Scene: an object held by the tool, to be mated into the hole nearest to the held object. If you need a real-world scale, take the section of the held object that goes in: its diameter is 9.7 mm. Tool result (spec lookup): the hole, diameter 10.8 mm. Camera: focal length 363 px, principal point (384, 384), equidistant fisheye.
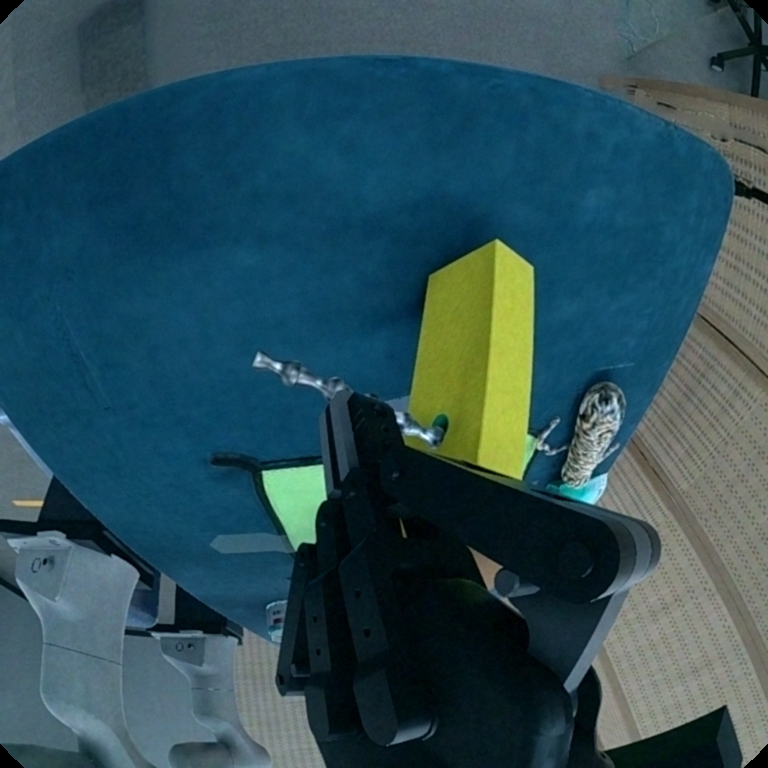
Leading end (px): (437, 438)
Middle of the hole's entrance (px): (440, 426)
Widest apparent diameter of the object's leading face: 22 px
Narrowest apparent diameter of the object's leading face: 13 px
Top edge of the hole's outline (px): (443, 415)
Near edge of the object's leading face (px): (444, 440)
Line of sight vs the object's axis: 55 degrees
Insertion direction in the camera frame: [0.83, 0.28, 0.48]
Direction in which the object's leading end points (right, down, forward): [0.83, 0.39, 0.40]
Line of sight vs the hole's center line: 51 degrees
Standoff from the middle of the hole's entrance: 7.2 mm
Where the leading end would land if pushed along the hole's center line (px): (449, 441)
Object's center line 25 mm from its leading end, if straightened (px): (390, 426)
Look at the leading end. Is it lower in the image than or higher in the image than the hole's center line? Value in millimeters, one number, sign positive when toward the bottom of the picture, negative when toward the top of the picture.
5.6
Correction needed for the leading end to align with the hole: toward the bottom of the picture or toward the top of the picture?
Up
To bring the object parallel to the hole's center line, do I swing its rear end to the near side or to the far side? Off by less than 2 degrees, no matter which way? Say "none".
Near side
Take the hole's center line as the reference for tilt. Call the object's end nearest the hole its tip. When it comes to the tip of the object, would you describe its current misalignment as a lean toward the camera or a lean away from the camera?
Toward
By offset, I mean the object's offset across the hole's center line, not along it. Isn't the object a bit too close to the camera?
Yes
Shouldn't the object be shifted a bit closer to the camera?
No
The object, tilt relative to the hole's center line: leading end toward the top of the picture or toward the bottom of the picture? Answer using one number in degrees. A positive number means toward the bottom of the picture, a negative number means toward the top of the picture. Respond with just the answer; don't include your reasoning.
6
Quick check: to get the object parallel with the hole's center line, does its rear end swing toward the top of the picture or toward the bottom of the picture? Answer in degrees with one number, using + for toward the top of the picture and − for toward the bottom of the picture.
-6
